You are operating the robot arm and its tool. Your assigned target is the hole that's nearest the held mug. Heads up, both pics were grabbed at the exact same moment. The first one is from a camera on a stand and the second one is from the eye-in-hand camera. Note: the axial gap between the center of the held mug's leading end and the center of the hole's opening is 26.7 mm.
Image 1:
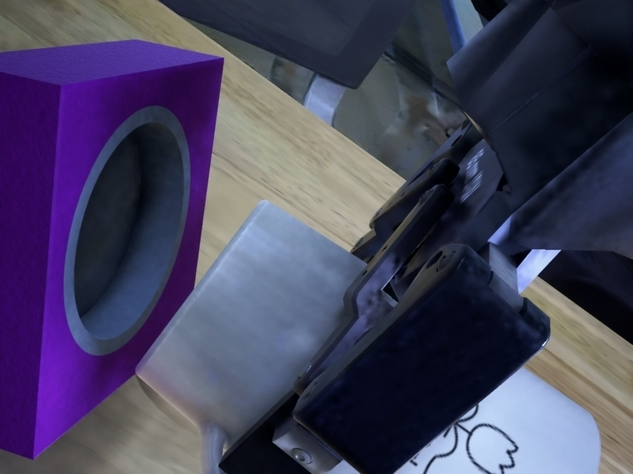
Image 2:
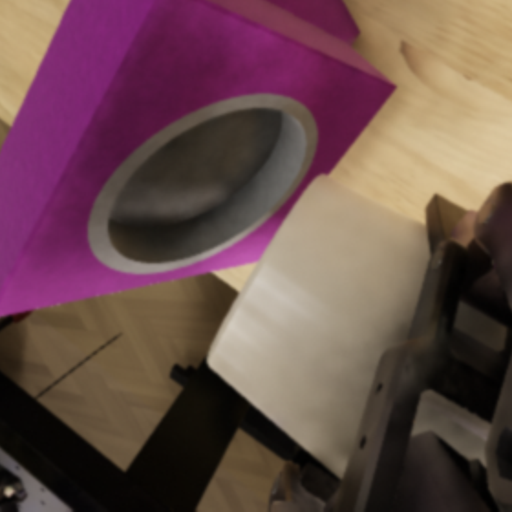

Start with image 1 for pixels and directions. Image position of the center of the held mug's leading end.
(198, 283)
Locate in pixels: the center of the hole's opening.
(134, 231)
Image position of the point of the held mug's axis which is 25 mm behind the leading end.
(261, 329)
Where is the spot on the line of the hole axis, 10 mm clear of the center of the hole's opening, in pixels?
(162, 239)
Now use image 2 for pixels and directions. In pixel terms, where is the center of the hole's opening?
(220, 191)
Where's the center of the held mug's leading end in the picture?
(268, 260)
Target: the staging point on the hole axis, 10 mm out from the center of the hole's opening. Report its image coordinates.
(233, 212)
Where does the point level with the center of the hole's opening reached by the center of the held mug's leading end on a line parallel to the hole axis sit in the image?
(231, 202)
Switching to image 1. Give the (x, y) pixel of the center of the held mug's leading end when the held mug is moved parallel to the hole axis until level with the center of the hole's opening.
(123, 262)
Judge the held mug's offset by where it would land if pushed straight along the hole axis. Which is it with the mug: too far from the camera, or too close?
Too close to the camera, 2.0 mm.
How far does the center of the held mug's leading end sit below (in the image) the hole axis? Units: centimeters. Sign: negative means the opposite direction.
1.06
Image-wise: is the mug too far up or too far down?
Too far down
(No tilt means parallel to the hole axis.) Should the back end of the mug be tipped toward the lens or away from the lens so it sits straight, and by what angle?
Toward the lens, 19°
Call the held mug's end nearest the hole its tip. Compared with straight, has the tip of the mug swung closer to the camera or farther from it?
closer
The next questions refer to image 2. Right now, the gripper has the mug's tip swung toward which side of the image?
Left
